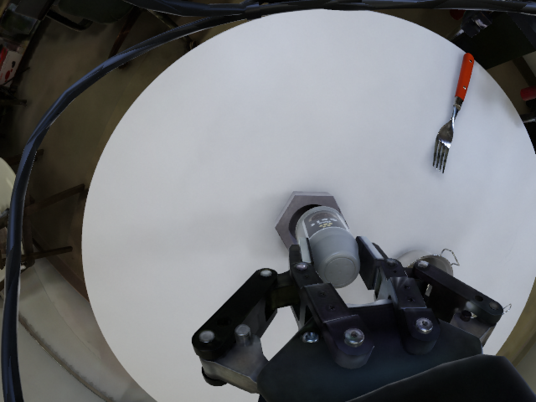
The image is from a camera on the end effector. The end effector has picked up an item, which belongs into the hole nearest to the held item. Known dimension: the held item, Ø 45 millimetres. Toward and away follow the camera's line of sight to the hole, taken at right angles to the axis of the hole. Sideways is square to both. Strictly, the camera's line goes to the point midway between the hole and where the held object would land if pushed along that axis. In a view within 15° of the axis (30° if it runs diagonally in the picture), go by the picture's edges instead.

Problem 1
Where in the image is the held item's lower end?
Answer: (320, 230)
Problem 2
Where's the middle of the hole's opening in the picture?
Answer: (312, 228)
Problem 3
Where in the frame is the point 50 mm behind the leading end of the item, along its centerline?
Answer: (332, 256)
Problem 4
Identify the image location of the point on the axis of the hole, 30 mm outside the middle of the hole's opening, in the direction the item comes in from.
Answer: (317, 237)
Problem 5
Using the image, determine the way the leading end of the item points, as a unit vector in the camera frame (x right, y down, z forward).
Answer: [0.04, -0.23, 0.97]
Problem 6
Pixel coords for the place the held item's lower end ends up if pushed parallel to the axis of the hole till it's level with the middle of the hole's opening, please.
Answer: (315, 221)
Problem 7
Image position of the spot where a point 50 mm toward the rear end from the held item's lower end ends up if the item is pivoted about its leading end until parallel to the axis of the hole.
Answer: (332, 251)
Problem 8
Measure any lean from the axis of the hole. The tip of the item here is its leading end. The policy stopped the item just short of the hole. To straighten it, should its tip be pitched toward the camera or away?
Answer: Its tip should be pitched away from the camera.
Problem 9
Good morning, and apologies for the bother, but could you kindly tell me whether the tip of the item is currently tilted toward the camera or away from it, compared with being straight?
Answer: Toward
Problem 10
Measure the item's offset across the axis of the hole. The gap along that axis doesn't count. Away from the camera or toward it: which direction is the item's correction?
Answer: Away from the camera.
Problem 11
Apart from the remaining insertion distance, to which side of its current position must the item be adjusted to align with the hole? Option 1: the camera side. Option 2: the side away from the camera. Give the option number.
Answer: 2
